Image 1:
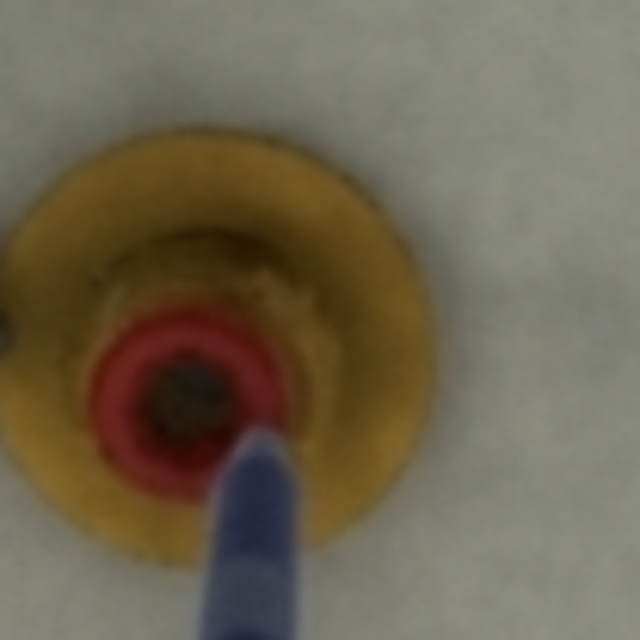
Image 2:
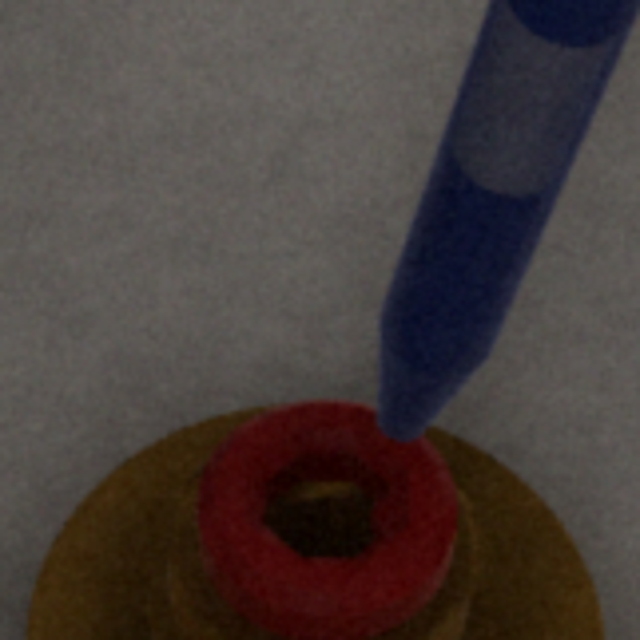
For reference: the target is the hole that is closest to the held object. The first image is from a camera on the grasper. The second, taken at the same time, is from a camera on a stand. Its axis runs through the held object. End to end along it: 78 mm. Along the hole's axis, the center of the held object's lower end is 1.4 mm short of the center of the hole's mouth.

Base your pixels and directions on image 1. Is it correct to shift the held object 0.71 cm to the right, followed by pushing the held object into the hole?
Not yet. That move goes the wrong way. Swing the held object's back end 5.4 deg to the left and 7.4 deg toward the viewer, pivoting on its leading end. Move the held object 0.71 cm to the left. Then slide it straight in.
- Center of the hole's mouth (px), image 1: (186, 411)
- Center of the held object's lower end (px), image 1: (261, 443)
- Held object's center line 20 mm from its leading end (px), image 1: (254, 545)
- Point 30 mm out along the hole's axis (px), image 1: (145, 512)
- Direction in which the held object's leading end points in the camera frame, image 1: [-0.01, -0.44, 0.90]
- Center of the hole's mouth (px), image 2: (328, 494)
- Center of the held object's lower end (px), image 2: (400, 422)
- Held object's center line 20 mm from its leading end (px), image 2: (472, 239)
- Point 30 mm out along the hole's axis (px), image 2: (346, 198)
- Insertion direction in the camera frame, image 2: [-0.03, 0.51, 0.86]
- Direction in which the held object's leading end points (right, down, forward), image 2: [-0.18, 0.48, 0.86]
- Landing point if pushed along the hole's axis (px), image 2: (399, 434)
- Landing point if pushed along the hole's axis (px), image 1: (262, 438)
